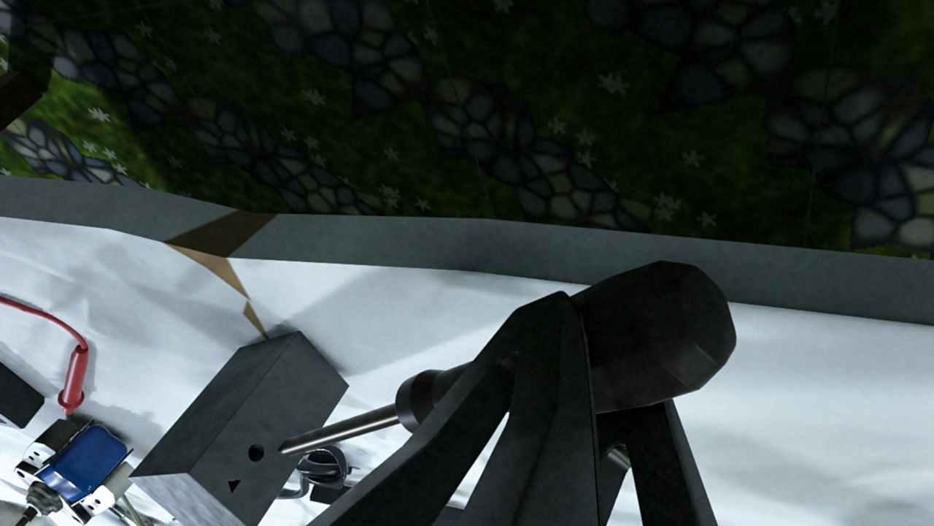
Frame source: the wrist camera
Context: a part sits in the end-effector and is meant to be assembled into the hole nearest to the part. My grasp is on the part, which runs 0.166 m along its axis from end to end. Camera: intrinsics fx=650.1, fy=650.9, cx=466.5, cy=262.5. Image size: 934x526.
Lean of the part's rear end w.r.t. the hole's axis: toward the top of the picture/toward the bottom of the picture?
up
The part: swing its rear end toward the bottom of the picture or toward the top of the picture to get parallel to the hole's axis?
down
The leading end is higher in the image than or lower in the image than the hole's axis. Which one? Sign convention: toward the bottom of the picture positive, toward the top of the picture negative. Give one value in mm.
0.1
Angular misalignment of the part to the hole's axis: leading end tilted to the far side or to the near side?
far side
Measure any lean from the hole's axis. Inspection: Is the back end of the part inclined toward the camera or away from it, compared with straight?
The back end is inclined 8.5° toward the camera.
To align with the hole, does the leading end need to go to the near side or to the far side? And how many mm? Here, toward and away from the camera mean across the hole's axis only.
2.3 mm to the far side
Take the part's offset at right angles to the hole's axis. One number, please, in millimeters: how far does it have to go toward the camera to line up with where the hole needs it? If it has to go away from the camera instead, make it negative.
-2.3 mm
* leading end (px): (280, 450)
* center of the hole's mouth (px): (256, 452)
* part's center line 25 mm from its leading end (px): (315, 439)
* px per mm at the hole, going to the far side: 2.5
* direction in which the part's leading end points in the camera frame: [-0.64, 0.34, 0.69]
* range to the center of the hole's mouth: 25.8 cm
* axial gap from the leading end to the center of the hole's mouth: 18.4 mm
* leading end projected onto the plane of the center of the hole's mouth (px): (250, 453)
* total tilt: 10.1°
